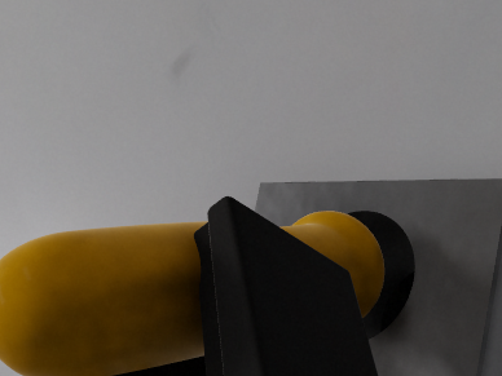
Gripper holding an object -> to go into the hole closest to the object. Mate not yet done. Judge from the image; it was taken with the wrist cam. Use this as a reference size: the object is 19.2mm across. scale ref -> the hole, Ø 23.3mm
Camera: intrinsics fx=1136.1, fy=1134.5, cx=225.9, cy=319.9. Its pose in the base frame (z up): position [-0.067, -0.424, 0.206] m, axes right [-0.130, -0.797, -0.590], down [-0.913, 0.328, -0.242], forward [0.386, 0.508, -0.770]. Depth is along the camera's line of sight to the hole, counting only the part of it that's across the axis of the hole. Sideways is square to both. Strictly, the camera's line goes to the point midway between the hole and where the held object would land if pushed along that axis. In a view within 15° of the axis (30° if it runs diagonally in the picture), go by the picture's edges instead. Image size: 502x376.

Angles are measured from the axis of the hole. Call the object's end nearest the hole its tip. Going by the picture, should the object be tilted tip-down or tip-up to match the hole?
tip-down

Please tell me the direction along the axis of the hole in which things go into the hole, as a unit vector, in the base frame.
[0.00, 0.00, -1.00]

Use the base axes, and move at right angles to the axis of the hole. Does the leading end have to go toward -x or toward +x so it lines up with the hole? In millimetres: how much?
+x, 0.1 mm

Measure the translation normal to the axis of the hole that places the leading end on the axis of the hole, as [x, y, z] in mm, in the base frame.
[0.1, -0.3, 0.0]

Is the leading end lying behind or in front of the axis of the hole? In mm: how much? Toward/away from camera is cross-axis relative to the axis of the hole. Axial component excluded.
behind, 0.1 mm

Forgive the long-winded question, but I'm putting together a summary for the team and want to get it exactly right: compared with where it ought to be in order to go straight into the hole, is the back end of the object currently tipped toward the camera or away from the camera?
Toward

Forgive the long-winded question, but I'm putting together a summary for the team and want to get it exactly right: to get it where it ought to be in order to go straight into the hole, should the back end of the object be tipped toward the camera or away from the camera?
Away
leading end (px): [334, 269]
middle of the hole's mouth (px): [352, 277]
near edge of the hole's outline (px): [404, 305]
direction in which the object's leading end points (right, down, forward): [0.55, -0.10, 0.83]
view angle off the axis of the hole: 35 deg
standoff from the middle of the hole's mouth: 5.3 mm
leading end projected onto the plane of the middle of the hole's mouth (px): [350, 278]
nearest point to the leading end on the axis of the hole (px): [335, 268]
